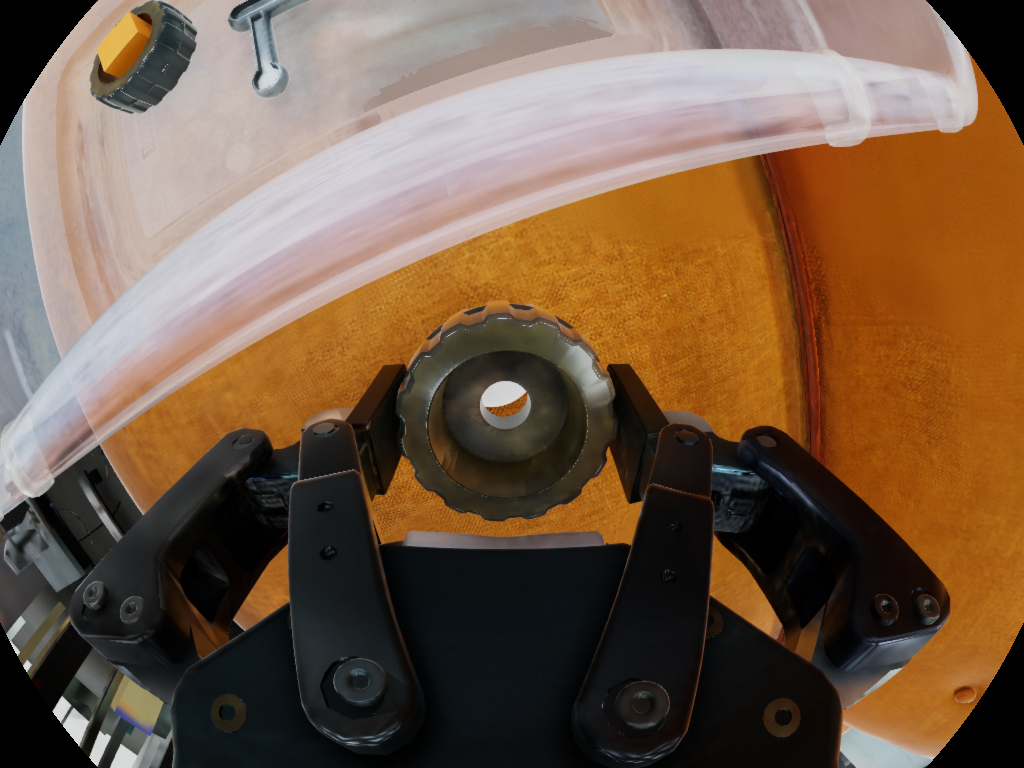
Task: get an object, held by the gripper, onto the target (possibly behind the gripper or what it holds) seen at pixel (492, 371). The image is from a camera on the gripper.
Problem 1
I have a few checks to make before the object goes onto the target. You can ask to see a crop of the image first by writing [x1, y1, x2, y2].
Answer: [320, 230, 610, 520]
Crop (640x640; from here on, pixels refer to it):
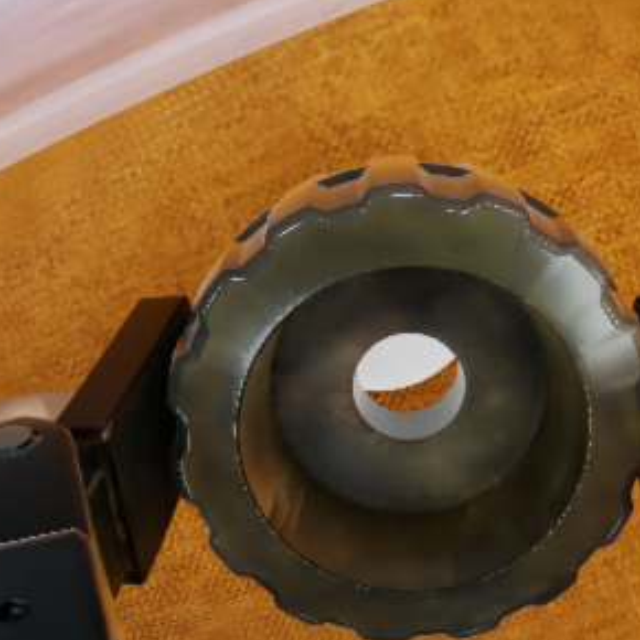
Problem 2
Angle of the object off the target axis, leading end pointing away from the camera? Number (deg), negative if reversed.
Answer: 3
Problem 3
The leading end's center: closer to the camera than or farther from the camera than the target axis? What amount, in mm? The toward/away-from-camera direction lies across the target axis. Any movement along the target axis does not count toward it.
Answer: Farther, 7.5 mm
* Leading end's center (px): [406, 362]
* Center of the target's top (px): [380, 312]
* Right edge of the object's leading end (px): [607, 332]
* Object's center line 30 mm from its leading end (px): [414, 436]
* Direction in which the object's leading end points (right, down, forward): [-0.05, -0.26, 0.96]
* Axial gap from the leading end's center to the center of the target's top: 2.6 mm
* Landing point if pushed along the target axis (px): [405, 356]
